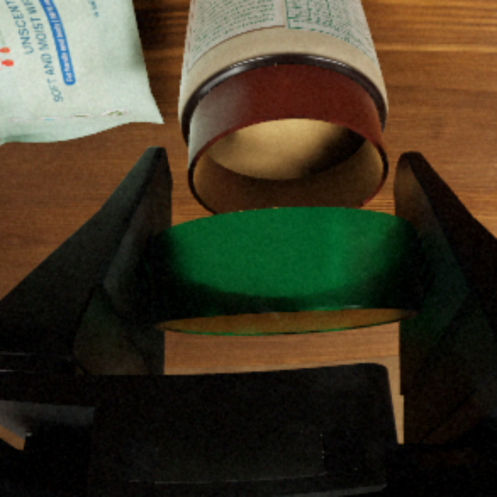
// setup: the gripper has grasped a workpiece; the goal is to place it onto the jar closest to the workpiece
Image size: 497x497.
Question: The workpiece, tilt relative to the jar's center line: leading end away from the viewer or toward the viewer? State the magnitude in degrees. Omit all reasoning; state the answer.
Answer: 14° toward
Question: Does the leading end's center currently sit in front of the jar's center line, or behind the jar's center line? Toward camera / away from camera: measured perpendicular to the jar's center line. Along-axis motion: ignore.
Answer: In front
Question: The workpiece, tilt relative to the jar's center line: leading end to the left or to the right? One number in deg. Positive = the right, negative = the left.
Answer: 1
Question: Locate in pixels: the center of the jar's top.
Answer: (288, 181)
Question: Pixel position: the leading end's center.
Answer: (284, 245)
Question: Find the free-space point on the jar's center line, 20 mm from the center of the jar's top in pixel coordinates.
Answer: (293, 242)
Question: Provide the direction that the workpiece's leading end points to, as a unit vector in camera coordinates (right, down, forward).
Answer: [-0.03, -0.93, 0.38]
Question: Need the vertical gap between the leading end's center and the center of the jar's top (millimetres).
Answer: 25.3
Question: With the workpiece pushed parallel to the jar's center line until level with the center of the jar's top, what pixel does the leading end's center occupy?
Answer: (278, 165)
